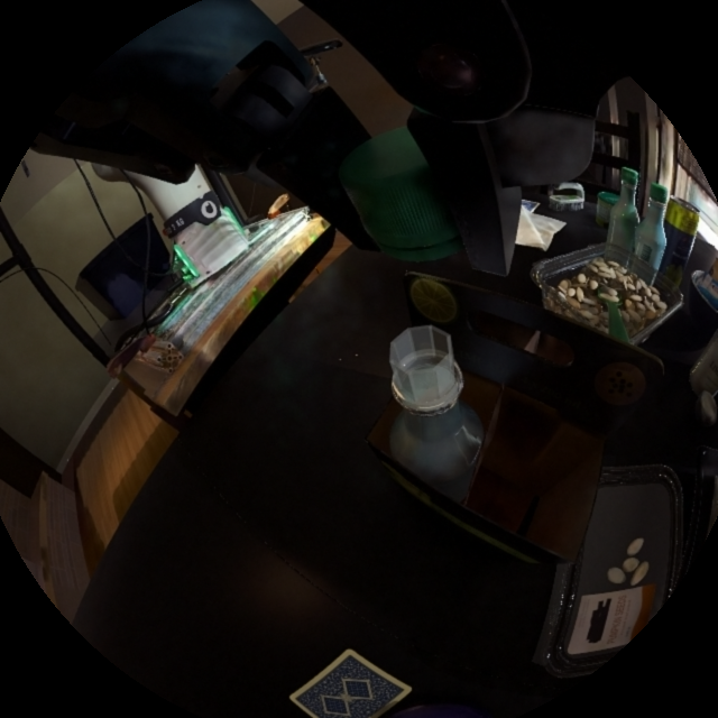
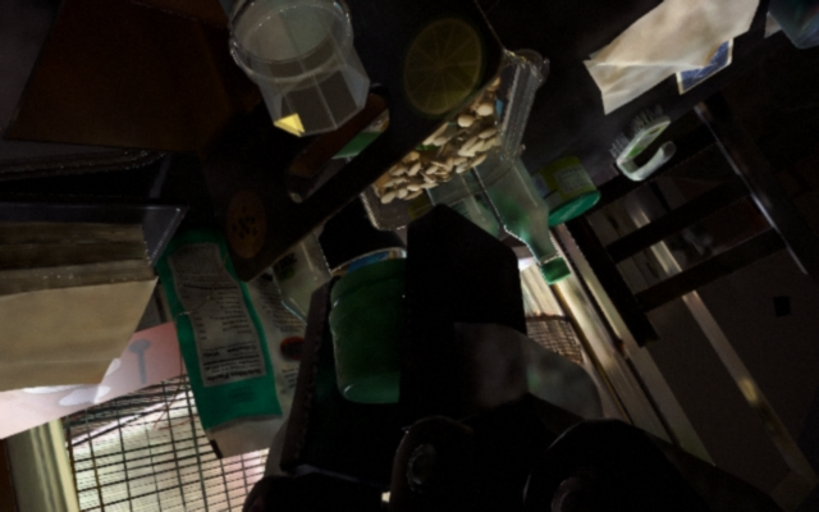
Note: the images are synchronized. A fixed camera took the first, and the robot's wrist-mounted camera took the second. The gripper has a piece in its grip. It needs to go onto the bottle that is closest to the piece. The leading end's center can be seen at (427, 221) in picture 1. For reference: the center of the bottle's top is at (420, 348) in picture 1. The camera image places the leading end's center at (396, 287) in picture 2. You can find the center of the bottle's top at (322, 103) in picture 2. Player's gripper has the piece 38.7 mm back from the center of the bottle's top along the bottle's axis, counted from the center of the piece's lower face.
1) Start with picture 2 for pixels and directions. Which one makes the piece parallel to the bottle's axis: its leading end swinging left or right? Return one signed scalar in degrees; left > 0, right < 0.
13.4
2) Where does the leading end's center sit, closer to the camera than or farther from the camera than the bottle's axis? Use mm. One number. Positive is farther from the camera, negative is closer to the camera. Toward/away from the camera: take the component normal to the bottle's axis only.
8
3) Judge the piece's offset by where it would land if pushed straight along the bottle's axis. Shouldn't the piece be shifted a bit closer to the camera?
Yes
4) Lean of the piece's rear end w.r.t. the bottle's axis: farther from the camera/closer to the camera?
Closer
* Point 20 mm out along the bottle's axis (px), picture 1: (409, 296)
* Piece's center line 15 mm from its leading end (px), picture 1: (406, 164)
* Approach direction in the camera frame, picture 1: [0.30, 0.64, 0.71]
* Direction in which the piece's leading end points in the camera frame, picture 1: [0.41, 0.38, 0.83]
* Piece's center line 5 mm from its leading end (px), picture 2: (399, 311)
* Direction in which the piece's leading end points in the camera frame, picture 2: [-0.15, -0.87, 0.47]
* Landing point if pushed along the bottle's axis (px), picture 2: (325, 126)
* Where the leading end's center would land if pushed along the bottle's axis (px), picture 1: (445, 341)
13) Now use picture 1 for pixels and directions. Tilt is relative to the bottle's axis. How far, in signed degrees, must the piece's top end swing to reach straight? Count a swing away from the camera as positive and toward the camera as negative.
+16.3°
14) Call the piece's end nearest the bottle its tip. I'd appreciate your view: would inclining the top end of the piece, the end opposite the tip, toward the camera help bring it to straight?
No
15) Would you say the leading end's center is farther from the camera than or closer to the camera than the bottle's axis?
Farther
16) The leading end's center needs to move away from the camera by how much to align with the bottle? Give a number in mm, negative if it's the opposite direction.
-1
